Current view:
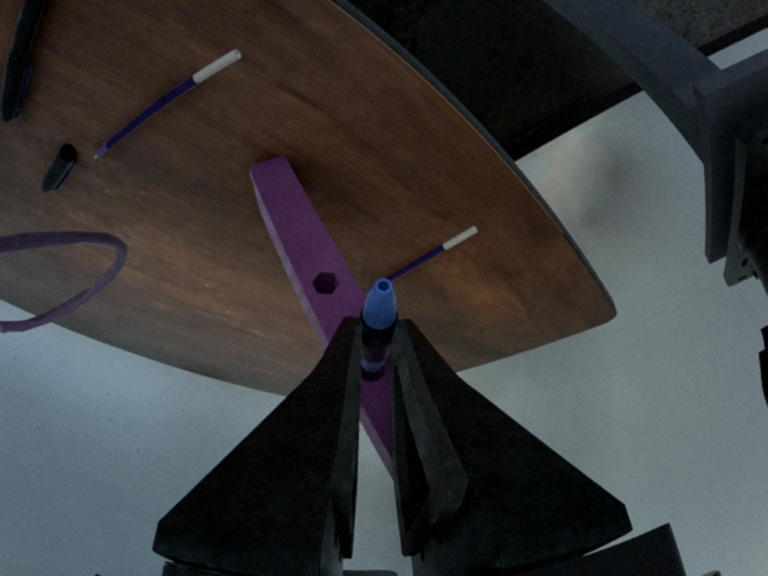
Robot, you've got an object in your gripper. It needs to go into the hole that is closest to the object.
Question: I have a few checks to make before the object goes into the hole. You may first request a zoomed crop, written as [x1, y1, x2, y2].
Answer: [320, 300, 420, 400]
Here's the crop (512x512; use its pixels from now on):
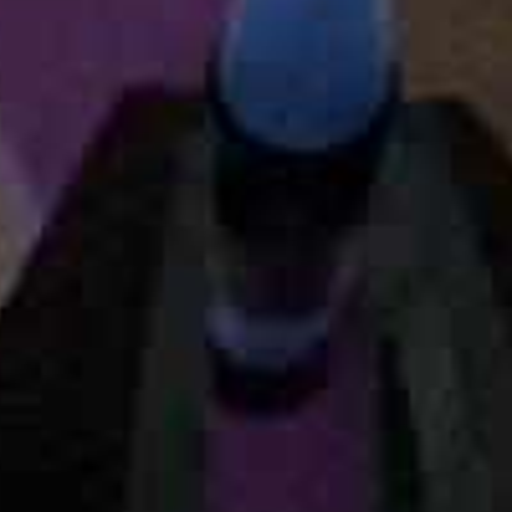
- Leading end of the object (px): (266, 312)
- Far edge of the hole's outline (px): (269, 264)
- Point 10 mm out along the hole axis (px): (265, 294)

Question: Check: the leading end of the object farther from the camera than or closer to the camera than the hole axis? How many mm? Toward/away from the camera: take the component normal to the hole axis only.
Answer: 2 mm farther

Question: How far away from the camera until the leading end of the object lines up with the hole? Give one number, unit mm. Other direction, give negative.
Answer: -2

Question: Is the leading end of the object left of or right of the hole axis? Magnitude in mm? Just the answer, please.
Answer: 0 mm

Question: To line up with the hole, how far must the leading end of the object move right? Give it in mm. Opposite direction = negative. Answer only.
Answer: 0

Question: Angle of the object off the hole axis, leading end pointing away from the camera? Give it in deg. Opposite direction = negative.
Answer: -0.6
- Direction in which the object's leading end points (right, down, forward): [-0.08, 0.51, 0.86]
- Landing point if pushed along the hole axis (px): (266, 314)

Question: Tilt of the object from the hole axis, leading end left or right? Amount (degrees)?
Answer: 0.4° left
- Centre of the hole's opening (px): (260, 339)
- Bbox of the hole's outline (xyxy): [178, 263, 341, 417]
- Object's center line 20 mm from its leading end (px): (282, 208)
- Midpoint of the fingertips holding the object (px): (289, 163)
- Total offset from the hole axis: 2 mm
